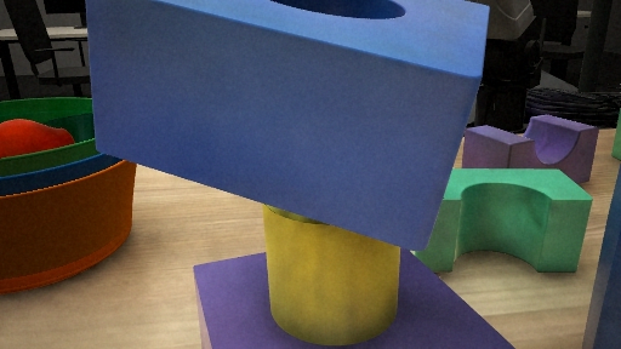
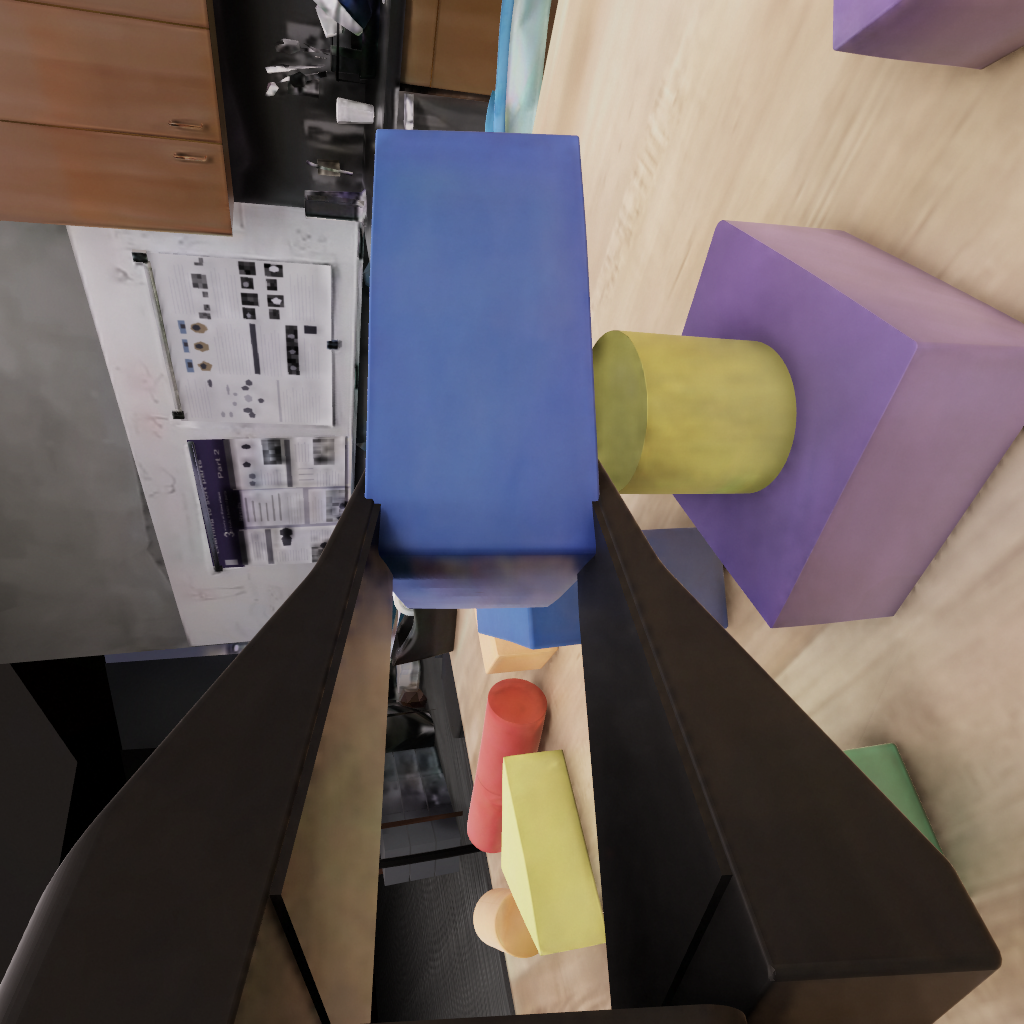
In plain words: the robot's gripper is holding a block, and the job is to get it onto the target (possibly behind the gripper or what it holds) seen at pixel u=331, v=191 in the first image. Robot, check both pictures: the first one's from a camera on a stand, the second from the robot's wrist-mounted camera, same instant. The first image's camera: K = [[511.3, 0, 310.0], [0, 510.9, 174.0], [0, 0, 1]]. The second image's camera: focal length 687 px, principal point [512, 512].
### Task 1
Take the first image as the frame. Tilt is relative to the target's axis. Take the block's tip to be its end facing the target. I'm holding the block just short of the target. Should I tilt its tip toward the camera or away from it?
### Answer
Toward the camera.
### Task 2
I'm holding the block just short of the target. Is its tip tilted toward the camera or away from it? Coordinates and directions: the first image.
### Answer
Away from the camera.
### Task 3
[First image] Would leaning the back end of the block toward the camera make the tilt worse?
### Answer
Yes
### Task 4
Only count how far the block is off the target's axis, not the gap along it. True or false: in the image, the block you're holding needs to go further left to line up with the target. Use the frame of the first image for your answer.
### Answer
False
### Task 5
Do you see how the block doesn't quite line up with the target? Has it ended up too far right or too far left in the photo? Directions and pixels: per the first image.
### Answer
It's ended up too far left.
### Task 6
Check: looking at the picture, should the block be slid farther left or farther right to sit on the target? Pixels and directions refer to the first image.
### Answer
Farther right
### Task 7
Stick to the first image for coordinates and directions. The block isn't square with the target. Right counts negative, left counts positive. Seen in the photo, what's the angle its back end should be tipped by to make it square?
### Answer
9.6°
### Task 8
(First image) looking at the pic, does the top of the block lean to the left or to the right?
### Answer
right
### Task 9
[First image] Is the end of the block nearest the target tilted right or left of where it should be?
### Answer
left
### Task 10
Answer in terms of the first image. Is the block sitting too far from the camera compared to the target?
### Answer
Yes
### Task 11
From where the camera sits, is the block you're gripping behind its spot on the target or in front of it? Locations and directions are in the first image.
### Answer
Behind
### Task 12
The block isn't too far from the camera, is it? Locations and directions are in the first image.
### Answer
Yes, it is.
